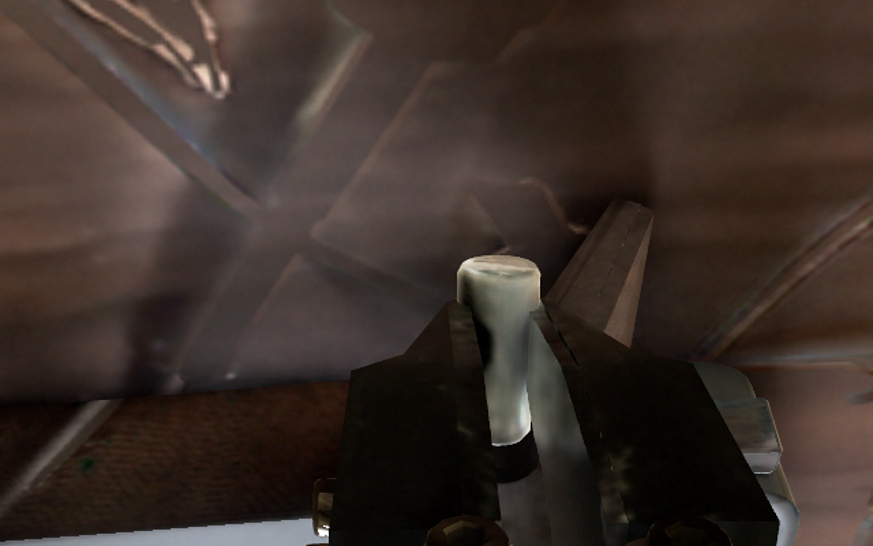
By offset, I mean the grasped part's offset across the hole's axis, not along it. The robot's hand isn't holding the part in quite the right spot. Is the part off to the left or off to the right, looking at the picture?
It's off to the left.
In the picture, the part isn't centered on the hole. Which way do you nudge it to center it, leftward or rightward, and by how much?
Rightward, 0.6 mm
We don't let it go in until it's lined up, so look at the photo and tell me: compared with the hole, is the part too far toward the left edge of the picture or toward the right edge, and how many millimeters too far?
Toward the left edge, 0.6 mm
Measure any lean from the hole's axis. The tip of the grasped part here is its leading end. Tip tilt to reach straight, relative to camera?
27° away from the camera.
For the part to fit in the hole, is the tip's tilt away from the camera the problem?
No
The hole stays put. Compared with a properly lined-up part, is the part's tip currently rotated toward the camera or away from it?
The tip is rotated 27° toward the camera.
